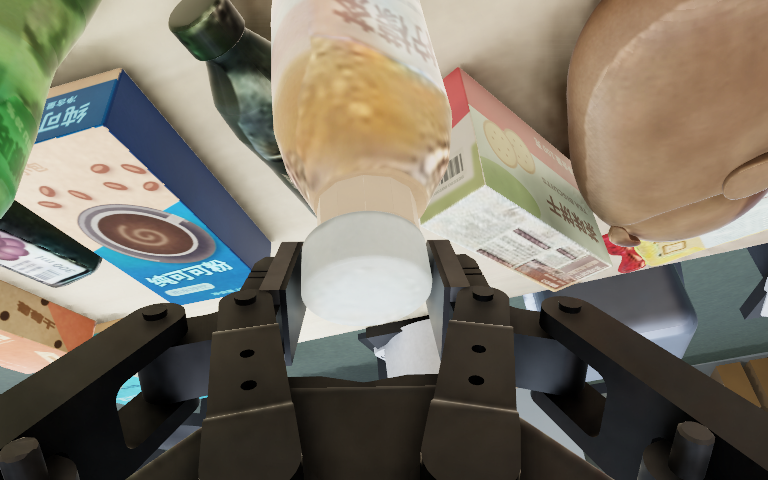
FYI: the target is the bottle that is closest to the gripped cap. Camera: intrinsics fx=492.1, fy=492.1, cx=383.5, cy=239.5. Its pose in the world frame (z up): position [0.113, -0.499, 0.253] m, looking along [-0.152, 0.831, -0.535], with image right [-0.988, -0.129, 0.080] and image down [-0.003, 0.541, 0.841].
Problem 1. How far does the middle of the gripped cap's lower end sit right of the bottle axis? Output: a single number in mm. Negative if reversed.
-2
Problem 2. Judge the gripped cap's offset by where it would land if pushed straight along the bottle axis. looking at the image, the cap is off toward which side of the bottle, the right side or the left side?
the left side
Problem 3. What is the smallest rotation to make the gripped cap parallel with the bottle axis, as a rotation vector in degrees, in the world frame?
[-5, 0, 0]
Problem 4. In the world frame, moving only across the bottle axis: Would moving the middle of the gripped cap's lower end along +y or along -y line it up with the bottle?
+y
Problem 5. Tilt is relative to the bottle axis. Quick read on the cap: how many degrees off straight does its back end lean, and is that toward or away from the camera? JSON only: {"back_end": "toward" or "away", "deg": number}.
{"back_end": "toward", "deg": 5}
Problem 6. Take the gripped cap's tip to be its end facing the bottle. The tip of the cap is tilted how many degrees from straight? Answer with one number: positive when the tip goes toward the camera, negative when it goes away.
-5°
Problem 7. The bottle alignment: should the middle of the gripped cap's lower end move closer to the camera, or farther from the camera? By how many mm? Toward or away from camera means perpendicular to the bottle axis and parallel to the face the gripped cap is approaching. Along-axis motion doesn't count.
Farther, 2 mm
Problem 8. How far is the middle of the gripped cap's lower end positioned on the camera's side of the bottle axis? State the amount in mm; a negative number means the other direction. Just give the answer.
2
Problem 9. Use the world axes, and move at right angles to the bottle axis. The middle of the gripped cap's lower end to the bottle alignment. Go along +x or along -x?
-x
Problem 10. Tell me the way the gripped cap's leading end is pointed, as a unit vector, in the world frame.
[0.00, 0.10, -1.00]
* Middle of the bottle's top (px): (369, 240)
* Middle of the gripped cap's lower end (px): (363, 250)
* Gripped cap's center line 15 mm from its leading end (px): (367, 290)
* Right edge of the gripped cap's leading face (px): (425, 245)
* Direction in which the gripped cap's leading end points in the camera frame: [-0.09, -0.79, 0.61]
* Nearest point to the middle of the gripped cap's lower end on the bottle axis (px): (370, 253)
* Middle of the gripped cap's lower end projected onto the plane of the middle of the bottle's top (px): (363, 237)
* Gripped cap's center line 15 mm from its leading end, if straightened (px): (366, 293)
